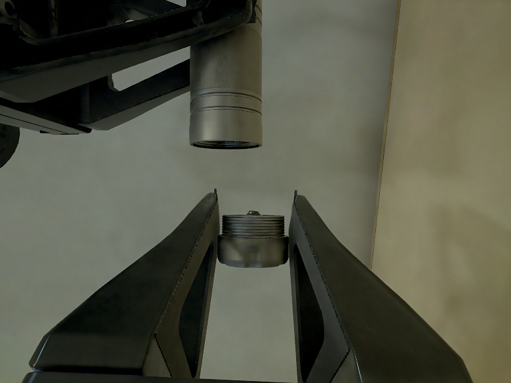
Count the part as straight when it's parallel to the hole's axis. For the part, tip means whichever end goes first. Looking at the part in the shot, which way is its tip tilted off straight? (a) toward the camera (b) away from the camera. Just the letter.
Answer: b
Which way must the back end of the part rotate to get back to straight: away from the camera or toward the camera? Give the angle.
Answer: Away from the camera, 5°
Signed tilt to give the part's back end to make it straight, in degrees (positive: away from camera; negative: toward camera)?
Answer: +5°
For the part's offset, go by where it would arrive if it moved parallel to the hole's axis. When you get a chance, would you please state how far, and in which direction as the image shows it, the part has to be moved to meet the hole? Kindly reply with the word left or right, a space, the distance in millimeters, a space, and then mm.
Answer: left 10.0 mm
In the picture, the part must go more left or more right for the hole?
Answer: More left
